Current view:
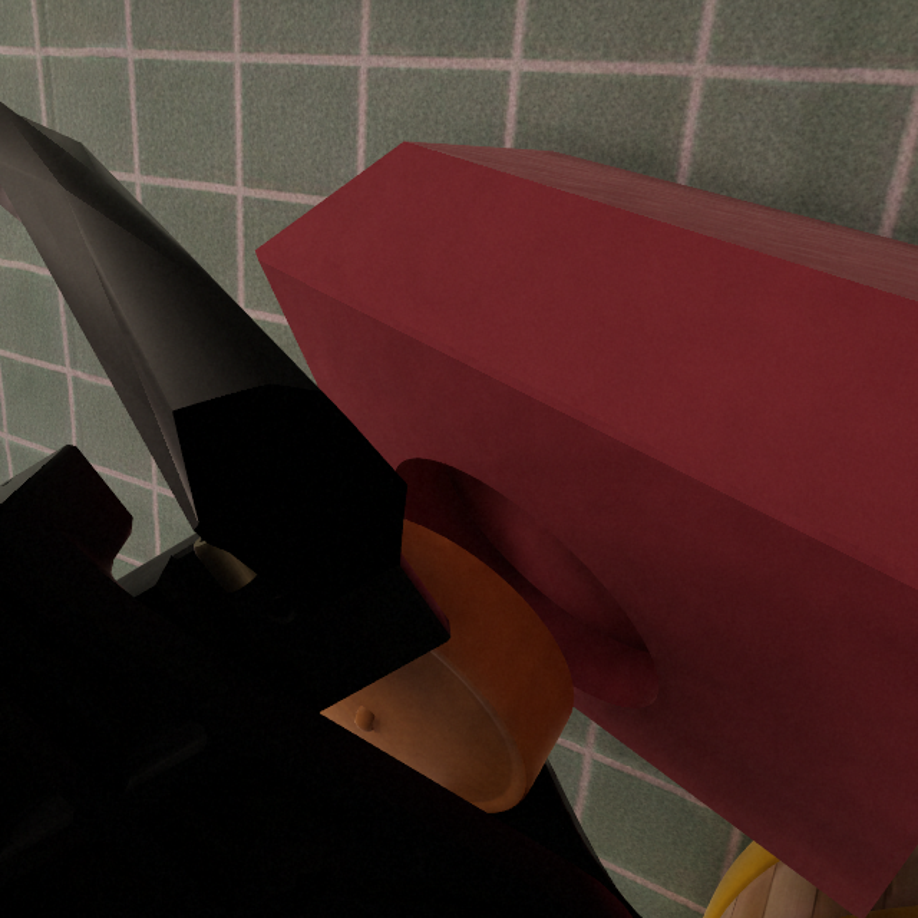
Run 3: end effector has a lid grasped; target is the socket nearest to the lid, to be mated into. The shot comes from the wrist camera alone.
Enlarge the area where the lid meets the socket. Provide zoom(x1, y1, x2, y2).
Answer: zoom(270, 378, 810, 918)
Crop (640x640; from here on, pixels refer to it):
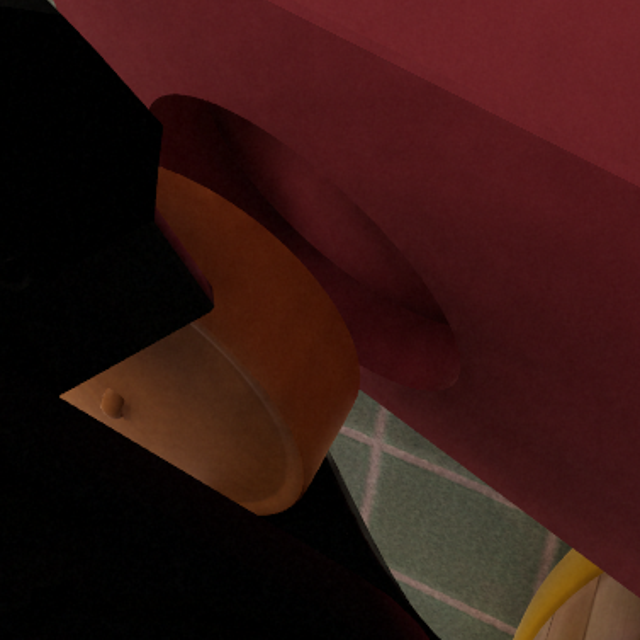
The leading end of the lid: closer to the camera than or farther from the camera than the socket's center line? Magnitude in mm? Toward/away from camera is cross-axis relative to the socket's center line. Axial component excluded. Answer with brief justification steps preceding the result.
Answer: Leading end at x=191, y=300, socket at x=291, y=246
Gap along the axis ≈ 17.3 mm
Pushed straight in, it lands at x=259, y=227
Its miss has a component of 7.4 px farther from the camera
Scale that way ≈ 1.81 px/mm
Offset = 7.4 / 1.81 = 4.1 mm
Answer: 4.1 mm farther
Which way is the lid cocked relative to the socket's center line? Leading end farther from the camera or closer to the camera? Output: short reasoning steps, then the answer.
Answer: If it were straight, the lid would be seen about 78° from end-on
It's seen about 62° from end-on
Its back end leans 78 - 62 = 16° closer to the camera, so its leading end points farther from the camera
Answer: Farther
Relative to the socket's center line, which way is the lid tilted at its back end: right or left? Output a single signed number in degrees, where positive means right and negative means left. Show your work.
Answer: Leading end at x=191, y=300
20 mm back along its center line: x=120, y=394
If it were straight, that would be at x=105, y=392
The difference has a component of 13.3 px right
At about 6.49 px/mm, that's 13.3 / 6.49 = 2.0 mm
Its back end leans asin(2.0 / 20) = 6° that way, so its leading end points left
Answer: 6
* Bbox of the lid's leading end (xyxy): [43, 155, 360, 429]
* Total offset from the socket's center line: 7.3 mm
